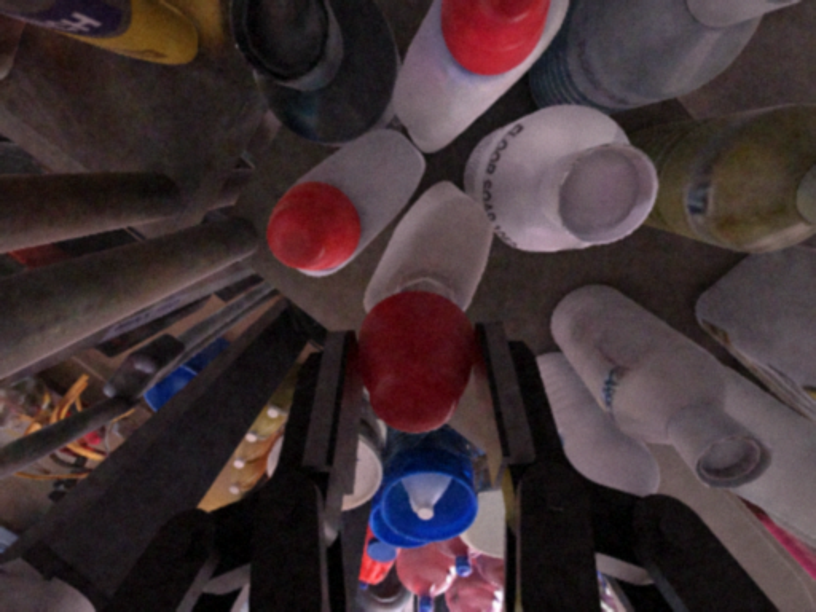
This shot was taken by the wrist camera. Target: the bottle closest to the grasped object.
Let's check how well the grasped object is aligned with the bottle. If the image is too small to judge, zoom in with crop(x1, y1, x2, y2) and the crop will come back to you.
crop(270, 230, 490, 450)
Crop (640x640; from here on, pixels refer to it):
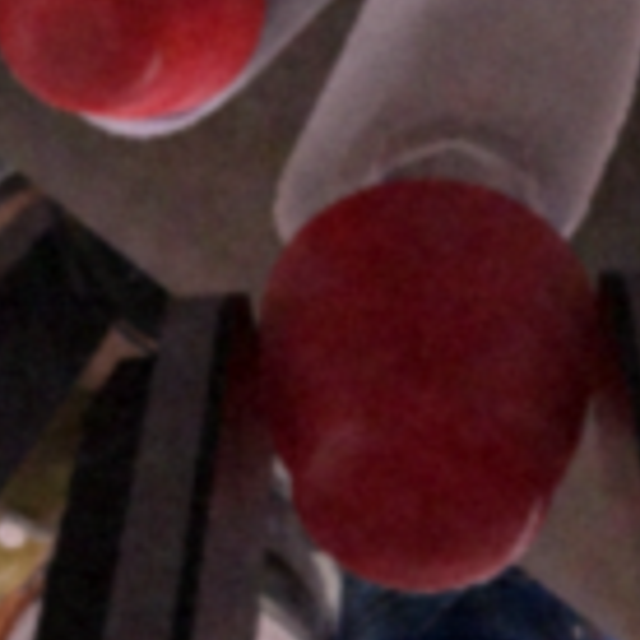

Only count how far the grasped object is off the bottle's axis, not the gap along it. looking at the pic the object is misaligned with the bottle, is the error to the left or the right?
to the left

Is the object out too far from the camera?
No

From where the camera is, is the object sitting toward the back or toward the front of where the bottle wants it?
front

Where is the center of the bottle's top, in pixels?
(449, 235)

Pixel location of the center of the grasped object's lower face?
(428, 334)

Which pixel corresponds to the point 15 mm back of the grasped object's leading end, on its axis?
(424, 412)

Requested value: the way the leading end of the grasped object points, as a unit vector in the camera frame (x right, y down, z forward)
[0.05, -0.37, 0.93]

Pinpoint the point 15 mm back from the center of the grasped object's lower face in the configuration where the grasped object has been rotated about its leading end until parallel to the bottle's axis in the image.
(423, 412)

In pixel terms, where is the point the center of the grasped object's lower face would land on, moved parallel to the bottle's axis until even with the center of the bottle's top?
(438, 199)
